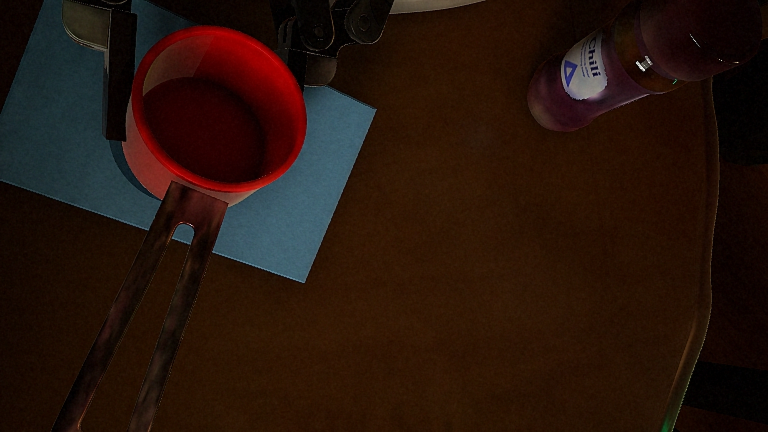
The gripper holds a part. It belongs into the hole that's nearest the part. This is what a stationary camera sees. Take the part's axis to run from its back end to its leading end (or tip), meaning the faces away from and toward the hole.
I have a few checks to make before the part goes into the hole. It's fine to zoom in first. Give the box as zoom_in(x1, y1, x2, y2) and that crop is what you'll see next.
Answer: zoom_in(0, 0, 340, 340)
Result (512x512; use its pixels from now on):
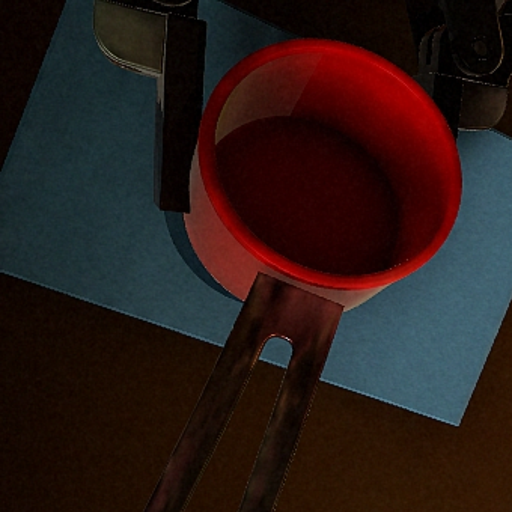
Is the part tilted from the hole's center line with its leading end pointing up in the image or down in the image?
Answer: down
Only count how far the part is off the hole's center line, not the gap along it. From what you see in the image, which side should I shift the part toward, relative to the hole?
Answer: The left
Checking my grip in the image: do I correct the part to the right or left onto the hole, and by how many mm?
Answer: Left, 7 mm
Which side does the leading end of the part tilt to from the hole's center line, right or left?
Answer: left
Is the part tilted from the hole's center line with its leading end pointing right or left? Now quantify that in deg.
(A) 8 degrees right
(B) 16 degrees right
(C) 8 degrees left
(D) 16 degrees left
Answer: D
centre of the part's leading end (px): [300, 214]
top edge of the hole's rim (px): [271, 100]
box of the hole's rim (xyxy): [164, 100, 383, 308]
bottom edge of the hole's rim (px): [284, 309]
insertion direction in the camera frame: [-0.28, -0.16, 0.95]
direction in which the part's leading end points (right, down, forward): [-0.52, 0.17, 0.84]
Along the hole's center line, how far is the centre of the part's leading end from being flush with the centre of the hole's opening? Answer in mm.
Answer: Unclear when looking along the axis: probably 17 to 40 mm. A look from the side would settle it.
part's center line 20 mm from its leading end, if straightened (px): [295, 216]
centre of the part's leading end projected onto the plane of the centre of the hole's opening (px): [306, 211]
